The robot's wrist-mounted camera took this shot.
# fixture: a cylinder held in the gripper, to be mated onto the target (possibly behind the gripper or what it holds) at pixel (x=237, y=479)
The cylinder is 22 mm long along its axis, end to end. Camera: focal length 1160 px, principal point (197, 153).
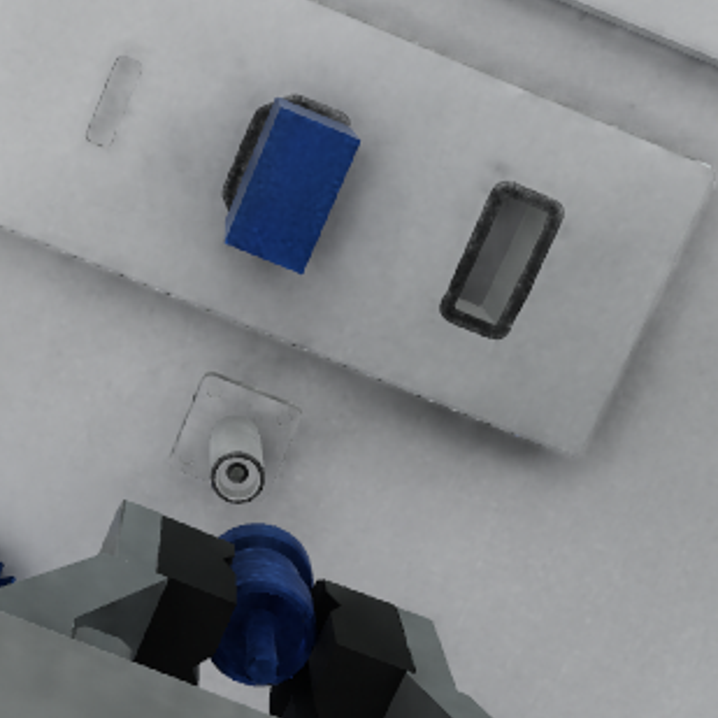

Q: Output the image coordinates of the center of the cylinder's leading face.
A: (255, 572)
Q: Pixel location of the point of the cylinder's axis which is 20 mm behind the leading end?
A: (262, 662)
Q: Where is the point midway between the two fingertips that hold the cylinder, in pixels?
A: (250, 602)
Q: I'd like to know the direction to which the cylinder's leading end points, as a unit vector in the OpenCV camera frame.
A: [0.01, -0.15, 0.99]
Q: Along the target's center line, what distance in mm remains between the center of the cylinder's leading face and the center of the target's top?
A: 26 mm
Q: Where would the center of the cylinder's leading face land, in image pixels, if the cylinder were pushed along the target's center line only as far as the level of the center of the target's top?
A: (249, 484)
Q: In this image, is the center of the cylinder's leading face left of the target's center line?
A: No
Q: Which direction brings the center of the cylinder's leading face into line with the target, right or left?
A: Left
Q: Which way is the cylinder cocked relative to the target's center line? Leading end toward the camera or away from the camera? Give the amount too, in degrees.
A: 0°
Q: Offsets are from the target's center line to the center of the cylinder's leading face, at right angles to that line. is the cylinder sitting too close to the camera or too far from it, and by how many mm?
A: too far from the camera, 1 mm
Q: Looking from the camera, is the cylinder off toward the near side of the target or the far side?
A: Far side
